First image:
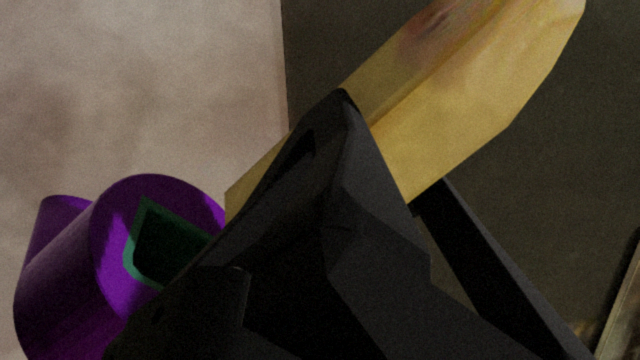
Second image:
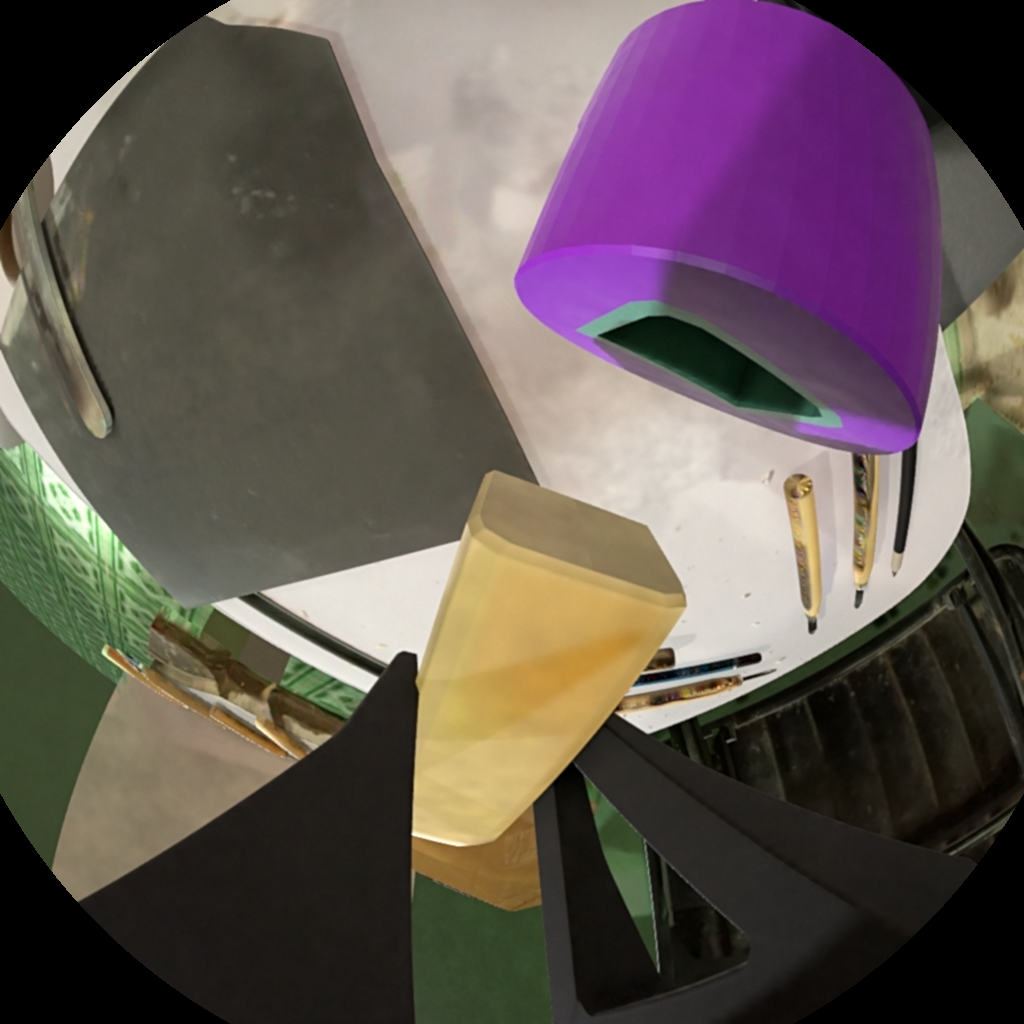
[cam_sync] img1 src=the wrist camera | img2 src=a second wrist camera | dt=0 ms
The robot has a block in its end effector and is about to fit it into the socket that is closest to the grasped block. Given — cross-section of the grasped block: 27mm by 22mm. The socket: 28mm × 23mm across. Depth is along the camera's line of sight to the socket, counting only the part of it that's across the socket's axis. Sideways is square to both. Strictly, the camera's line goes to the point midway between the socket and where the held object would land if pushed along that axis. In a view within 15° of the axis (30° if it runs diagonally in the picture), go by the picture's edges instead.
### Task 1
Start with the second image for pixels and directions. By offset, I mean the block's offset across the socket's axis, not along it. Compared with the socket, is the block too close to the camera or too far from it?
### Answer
Too close
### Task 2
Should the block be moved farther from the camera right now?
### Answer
Yes
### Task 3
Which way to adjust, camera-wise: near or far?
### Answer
Far.
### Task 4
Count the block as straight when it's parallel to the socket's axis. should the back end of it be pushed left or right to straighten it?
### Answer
right
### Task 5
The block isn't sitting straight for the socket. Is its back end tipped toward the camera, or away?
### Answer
Away
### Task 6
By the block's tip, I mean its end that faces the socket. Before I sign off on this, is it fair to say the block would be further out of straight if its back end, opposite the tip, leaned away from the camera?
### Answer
Yes
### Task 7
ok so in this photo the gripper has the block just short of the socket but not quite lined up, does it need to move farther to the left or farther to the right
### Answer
farther to the right
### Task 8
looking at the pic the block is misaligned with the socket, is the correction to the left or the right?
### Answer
to the right
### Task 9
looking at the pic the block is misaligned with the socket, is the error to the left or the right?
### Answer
to the left
